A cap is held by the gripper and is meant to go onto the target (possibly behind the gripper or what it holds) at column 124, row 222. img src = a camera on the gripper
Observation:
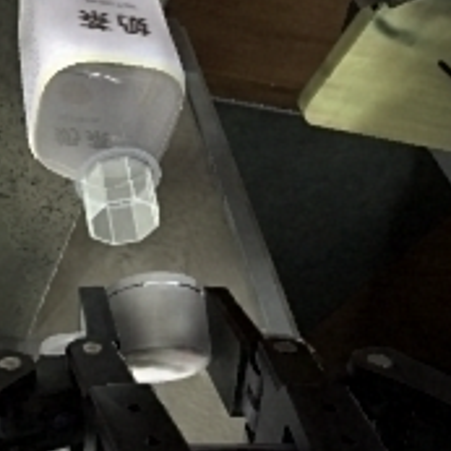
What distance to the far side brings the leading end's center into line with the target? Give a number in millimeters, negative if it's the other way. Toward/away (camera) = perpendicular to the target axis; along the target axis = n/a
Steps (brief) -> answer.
Leading end at [151, 295], target at [124, 222]
Gap along the axis ≈ 36.4 mm
Pushed straight on, it lands at [132, 203]
Its miss has a component of 16.5 px to the near side
Scale that way ≈ 1.87 px/mm
Offset = 16.5 / 1.87 = 8.8 mm
Answer: 8.8
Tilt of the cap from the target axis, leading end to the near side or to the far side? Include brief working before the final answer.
If it were straight, the cap would be seen about 59° from end-on
It's seen about 66° from end-on
Its tail end leans 66 - 59 = 7° to the far side, so its leading end points to the near side
Answer: near side
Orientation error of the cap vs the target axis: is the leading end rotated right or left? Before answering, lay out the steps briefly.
Leading end at [151, 295]
20 mm back along its center line: [156, 359]
If it were straight, that would be at [164, 355]
The difference has a component of 7.9 px left
At about 3.58 px/mm, that's 7.9 / 3.58 = 2.2 mm
Its tail end leans asin(2.2 / 20) = 6° that way, so its leading end points right
Answer: right
